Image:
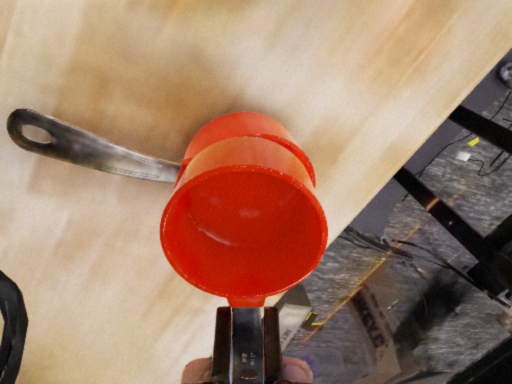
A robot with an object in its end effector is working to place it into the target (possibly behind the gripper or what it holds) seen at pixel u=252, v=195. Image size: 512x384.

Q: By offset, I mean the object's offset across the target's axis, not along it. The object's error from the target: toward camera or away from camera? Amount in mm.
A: Toward camera, 17.9 mm.

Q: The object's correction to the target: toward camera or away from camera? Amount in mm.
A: Away from camera, 17.9 mm.

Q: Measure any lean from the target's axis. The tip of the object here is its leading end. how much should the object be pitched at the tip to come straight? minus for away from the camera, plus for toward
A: +8°

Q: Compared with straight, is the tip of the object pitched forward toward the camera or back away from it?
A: The tip is pitched back away from the camera.

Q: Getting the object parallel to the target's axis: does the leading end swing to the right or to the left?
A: Left

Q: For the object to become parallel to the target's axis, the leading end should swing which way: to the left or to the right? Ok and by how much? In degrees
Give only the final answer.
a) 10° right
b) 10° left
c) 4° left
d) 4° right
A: b
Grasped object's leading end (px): [246, 197]
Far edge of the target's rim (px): [266, 239]
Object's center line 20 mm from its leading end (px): [245, 222]
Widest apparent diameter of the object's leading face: 131 px
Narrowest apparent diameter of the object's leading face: 112 px
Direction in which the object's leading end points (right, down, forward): [-0.01, -0.49, 0.87]
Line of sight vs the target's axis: 37°

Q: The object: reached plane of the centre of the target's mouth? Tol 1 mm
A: No
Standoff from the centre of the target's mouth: 23.5 mm
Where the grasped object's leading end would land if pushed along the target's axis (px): [237, 171]
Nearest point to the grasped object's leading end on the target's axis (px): [261, 223]
